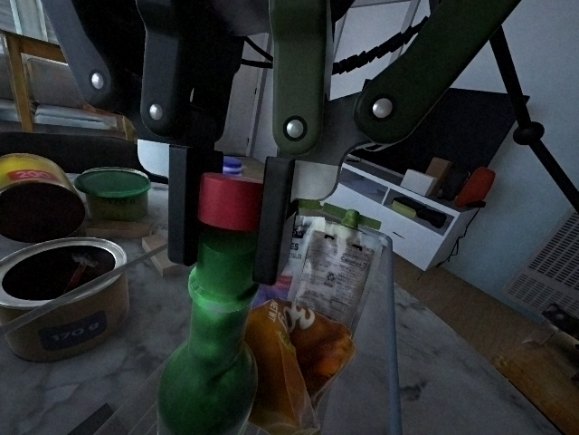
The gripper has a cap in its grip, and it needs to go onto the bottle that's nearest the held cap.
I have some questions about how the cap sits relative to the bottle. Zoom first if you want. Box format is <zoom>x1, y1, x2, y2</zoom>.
<zoom>150, 170, 270, 290</zoom>
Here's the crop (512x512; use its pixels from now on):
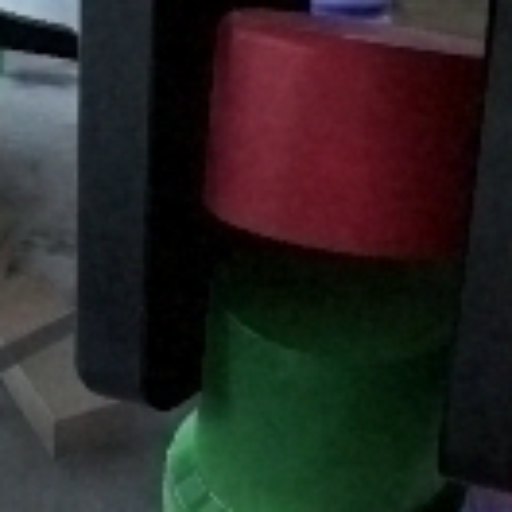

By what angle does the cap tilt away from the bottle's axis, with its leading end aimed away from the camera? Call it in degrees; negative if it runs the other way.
-14

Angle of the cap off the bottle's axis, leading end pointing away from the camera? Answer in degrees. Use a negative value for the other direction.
-14

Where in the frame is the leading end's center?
[368, 214]

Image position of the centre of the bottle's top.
[352, 281]

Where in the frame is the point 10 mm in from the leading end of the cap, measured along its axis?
[385, 86]

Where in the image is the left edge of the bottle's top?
[213, 263]

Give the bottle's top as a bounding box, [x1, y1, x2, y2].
[210, 216, 483, 361]

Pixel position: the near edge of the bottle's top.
[340, 360]

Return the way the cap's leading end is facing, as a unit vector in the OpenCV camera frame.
[-0.17, 0.97, 0.20]

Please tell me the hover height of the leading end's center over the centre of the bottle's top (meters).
0.006 m

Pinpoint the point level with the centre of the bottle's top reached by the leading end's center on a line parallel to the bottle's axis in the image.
[358, 280]
